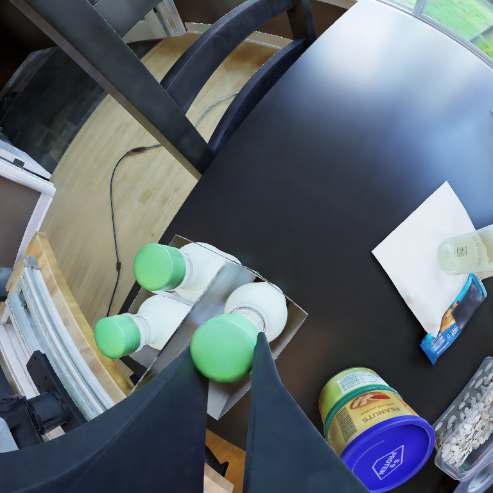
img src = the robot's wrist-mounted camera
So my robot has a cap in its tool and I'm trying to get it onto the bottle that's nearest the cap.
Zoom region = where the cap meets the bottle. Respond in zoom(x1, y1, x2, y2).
zoom(180, 290, 280, 390)
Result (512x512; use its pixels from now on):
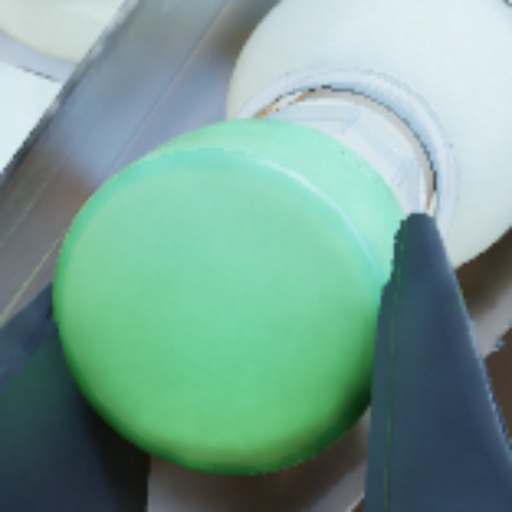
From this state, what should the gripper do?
It's lined up and straight, so guide it straight on.
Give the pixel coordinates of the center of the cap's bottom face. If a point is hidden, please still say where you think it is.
(262, 269)
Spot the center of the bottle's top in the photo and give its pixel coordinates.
(304, 222)
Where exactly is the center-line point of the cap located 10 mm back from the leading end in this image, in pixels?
(235, 297)
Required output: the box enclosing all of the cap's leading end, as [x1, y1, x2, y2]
[114, 118, 416, 412]
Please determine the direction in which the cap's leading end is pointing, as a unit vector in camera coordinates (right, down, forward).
[0.13, 0.17, 0.98]
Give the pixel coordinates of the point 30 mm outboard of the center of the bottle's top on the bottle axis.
(227, 311)
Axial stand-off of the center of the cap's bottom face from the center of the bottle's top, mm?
13.6 mm
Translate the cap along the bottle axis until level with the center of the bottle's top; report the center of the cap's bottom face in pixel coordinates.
(293, 233)
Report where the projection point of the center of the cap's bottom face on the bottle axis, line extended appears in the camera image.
(274, 257)
